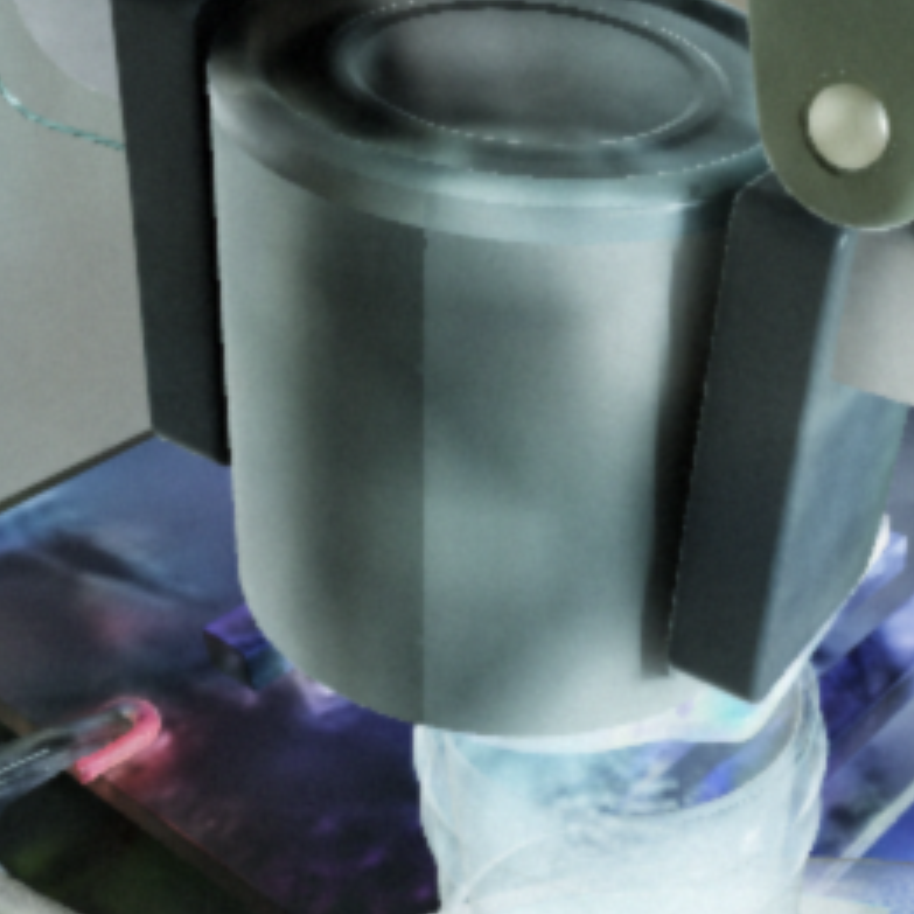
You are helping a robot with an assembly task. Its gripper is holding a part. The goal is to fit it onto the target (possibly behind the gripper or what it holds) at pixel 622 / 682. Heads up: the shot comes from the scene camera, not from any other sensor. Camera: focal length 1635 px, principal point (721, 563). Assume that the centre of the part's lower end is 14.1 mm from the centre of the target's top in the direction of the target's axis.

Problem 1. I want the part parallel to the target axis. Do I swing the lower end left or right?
Right

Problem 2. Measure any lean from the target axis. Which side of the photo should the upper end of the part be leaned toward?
The left.

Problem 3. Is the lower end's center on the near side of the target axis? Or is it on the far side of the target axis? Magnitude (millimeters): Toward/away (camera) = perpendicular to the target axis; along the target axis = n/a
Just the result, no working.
0 mm

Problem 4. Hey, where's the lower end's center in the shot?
(513, 557)

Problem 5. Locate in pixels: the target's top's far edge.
(614, 558)

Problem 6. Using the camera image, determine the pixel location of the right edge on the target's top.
(820, 676)

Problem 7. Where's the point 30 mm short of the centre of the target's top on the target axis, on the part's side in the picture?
(622, 388)

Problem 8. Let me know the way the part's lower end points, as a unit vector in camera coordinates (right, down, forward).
[-0.11, 0.78, 0.62]

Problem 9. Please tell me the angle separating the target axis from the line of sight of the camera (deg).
47.8°

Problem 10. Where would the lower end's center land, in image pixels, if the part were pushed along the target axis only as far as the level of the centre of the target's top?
(520, 685)
